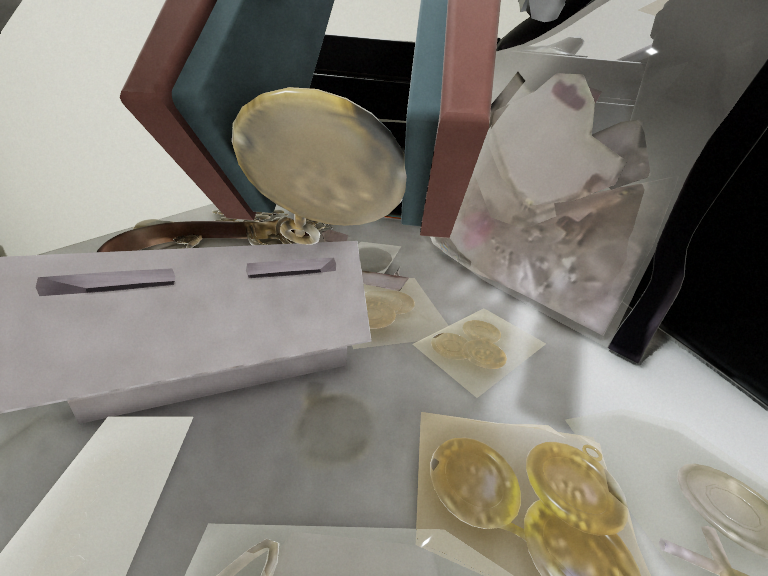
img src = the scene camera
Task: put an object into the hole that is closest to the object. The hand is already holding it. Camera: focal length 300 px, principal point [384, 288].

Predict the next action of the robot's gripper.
Tilt the object's rear end 9° toward the bottom of the picture, pivoting on its leading end. Turn it 20° anticlockwise, as seen from its rear end. Move the object 2.5 mm to the right. Then guide it straight in.
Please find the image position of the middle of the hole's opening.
[293, 267]
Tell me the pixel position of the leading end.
[297, 241]
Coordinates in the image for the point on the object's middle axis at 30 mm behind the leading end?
[345, 117]
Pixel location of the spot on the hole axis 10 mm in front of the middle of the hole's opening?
[299, 259]
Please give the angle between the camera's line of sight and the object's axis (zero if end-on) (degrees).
25°
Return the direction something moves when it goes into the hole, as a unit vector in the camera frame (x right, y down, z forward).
[-0.40, 0.12, 0.91]
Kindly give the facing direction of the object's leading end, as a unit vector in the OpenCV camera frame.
[-0.41, 0.26, 0.87]
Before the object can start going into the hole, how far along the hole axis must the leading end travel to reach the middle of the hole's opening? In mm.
Hard to tell from nearly end-on: roughly 23 to 34 mm. A side view would settle it.
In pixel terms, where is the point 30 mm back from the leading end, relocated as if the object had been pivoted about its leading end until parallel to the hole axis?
[340, 157]
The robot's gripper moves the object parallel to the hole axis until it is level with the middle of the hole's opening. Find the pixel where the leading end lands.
[284, 266]
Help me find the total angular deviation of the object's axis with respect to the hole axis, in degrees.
9°
